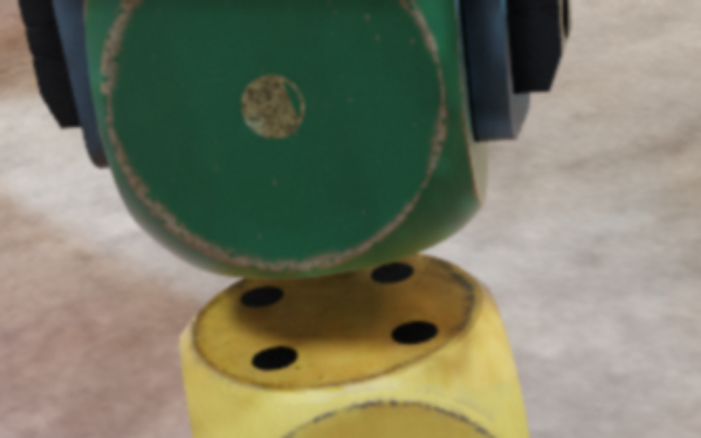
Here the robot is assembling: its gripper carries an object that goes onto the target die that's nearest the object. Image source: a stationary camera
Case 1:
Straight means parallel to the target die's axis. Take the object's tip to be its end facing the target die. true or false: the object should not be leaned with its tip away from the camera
false

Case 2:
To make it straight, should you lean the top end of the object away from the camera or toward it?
toward

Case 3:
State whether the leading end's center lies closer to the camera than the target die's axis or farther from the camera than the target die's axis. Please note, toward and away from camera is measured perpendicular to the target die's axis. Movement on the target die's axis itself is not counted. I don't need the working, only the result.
Farther

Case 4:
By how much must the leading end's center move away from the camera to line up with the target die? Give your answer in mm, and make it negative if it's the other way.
-6
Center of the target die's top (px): (335, 314)
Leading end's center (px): (325, 224)
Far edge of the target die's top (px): (325, 249)
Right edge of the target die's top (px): (490, 289)
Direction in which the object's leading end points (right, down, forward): [0.13, 0.87, 0.48]
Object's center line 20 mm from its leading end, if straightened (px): (306, 97)
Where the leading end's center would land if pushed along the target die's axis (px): (337, 297)
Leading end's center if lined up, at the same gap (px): (324, 240)
